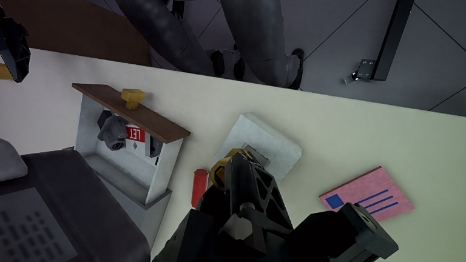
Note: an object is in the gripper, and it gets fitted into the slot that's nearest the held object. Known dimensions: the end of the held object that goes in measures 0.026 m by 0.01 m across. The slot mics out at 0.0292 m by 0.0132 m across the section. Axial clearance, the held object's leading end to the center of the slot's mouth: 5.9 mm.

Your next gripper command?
Swing the object's tail end 8 degrees to the right and 10 degrees toward the bottom of the picture, pivoting on its leading end. Turn it 9 degrees anticlockwise, as seen from its tail end. Move the object 2.6 mm to the left and 4.8 mm toward the top of the picture. Then guide it straight in.
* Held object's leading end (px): [254, 164]
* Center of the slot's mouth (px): [253, 157]
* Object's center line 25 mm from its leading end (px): [243, 168]
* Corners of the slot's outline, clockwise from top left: [244, 142], [270, 161], [262, 171], [237, 153]
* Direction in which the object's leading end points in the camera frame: [0.47, 0.01, 0.88]
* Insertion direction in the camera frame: [0.35, -0.18, 0.92]
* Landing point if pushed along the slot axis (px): [256, 162]
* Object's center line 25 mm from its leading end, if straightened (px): [247, 174]
